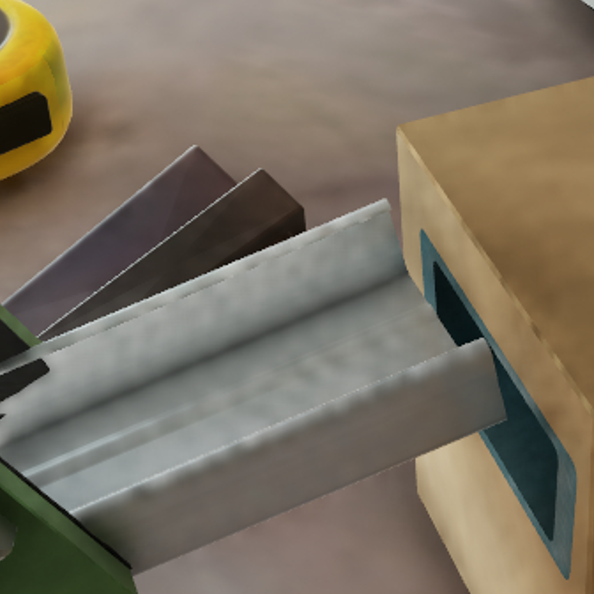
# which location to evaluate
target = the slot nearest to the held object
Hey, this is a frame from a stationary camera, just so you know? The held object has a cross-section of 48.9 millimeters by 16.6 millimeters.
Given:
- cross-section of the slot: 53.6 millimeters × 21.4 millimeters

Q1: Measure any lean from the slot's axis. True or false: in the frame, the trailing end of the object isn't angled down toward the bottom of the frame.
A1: False
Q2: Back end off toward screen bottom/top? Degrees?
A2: Toward screen bottom, 8°
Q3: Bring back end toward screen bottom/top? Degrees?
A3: Toward screen top, 8°
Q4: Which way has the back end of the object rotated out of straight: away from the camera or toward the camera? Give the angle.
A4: Away from the camera, 6°
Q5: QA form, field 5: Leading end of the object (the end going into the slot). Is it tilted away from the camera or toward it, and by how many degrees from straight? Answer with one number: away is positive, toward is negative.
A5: -6°
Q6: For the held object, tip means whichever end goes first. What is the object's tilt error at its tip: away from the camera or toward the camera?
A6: The tip is off by 6° toward the camera.
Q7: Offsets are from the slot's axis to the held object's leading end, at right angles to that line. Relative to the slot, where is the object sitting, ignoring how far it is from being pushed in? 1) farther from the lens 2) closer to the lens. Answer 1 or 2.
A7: 2
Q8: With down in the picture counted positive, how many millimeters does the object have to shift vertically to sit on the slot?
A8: 16 mm
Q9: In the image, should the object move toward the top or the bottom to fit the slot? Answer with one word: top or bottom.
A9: bottom
